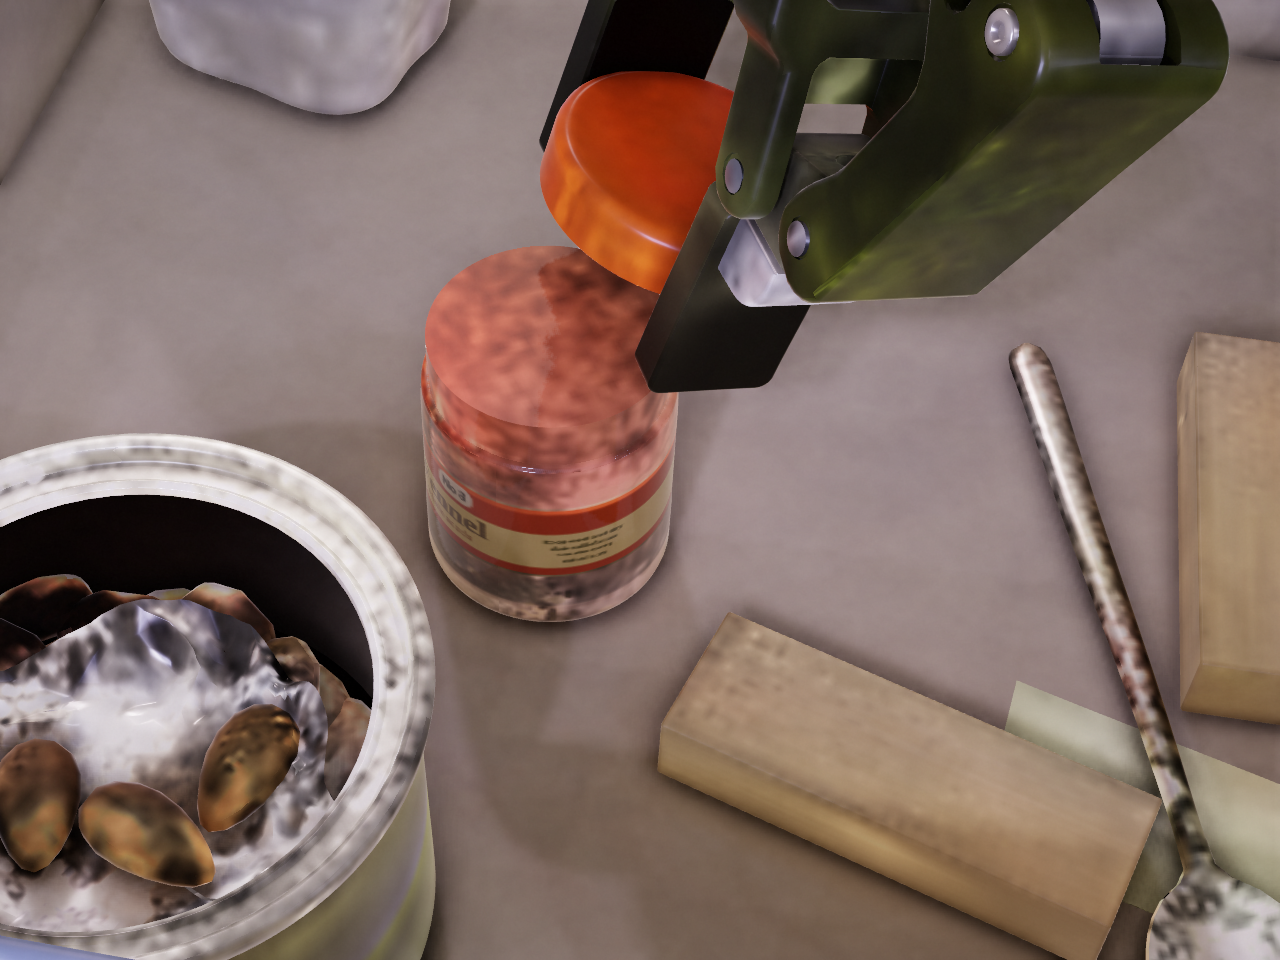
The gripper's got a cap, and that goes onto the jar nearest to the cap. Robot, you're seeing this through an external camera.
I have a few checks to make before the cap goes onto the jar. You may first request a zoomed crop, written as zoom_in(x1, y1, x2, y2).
zoom_in(310, 0, 1070, 760)
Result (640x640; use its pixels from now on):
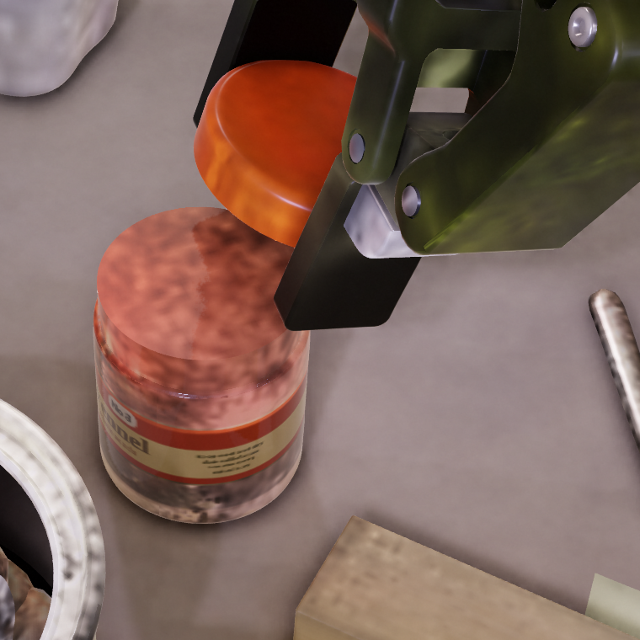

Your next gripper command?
Tilt the cap's upper end 15 degrees left and 5 degrees closer to the camera, pivoting on its lower end. Move the cap 19 mm left and 7 mm closer to the camera. Then guide it straight on.

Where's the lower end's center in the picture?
(307, 175)

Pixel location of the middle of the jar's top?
(202, 280)

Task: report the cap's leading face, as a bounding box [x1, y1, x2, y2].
[192, 98, 417, 258]

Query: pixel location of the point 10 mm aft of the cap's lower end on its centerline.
(324, 134)

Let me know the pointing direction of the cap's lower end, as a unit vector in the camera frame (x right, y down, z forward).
[-0.30, 0.66, 0.69]

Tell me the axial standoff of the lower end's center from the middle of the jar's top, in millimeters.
22 mm

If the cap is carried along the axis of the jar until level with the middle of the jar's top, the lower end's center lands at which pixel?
(301, 258)
